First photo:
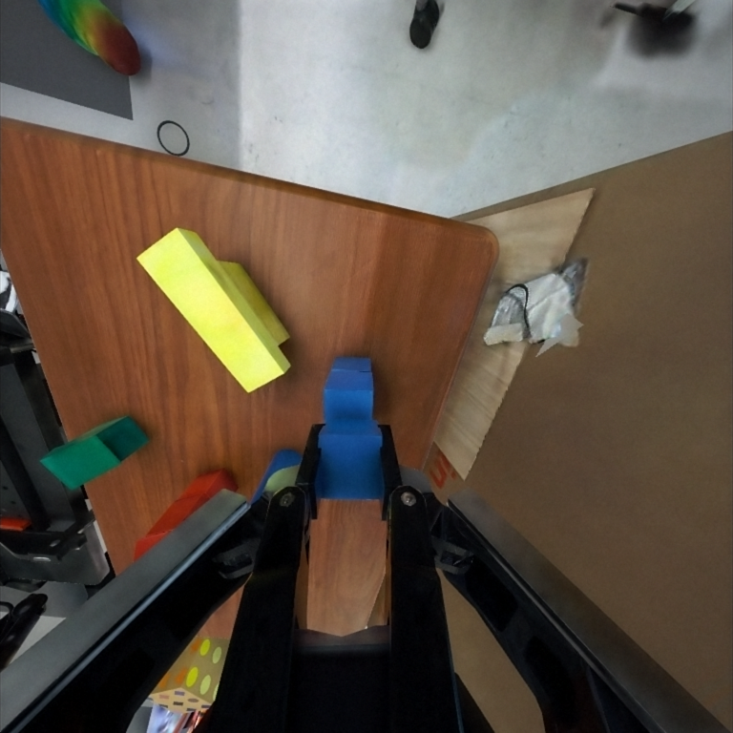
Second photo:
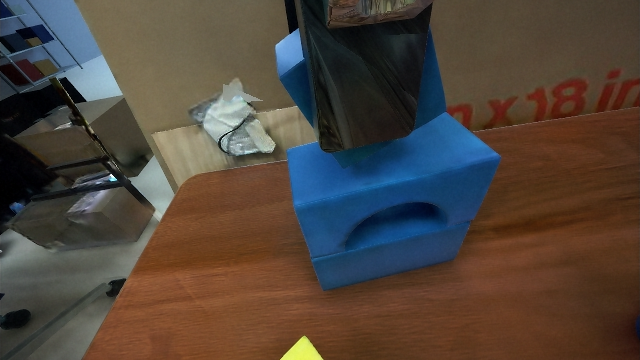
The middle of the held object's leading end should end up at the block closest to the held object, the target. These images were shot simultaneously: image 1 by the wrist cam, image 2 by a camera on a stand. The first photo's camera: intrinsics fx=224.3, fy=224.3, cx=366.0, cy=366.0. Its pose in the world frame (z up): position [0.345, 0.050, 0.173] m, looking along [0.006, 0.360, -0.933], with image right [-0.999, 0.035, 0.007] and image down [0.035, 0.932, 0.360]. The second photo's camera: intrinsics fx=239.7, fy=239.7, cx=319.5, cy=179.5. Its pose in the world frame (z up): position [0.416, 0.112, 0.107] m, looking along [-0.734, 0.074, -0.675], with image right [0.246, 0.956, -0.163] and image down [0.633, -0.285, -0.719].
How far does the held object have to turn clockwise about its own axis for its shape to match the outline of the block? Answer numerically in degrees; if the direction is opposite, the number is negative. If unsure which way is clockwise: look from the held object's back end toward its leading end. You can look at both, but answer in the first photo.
0
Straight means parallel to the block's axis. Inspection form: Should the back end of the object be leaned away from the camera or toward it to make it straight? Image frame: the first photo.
The back end should be leaned 21° away from the camera.
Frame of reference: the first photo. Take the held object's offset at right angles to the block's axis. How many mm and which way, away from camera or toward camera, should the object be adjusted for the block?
1 mm away from the camera.
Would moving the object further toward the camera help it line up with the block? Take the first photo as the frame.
No
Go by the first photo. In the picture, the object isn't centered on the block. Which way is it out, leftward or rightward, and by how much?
Rightward, 3 mm
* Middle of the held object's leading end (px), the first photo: x=351, y=444
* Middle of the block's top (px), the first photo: x=347, y=433
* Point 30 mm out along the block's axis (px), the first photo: x=343, y=472
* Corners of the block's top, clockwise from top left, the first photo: x=322, y=389, x=374, y=391, x=368, y=471, x=325, y=470
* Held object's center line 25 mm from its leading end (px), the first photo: x=350, y=463
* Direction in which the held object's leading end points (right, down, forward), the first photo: [-0.04, 0.00, 1.00]
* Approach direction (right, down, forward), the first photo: [-0.01, -0.36, 0.93]
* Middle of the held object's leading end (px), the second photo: x=374, y=117
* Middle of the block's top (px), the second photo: x=380, y=151
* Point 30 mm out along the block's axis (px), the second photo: x=381, y=49
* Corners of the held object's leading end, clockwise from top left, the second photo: x=323, y=121, x=399, y=74, x=450, y=111, x=343, y=171
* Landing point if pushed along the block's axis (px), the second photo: x=374, y=146
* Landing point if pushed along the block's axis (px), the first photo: x=352, y=432
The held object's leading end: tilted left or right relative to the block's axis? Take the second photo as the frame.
Right
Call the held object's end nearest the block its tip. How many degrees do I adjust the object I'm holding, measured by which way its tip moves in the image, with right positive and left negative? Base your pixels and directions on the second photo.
-20°
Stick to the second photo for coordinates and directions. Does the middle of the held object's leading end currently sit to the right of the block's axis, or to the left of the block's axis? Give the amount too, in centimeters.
Left, 0.2 cm
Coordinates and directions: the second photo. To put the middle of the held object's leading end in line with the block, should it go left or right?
Right
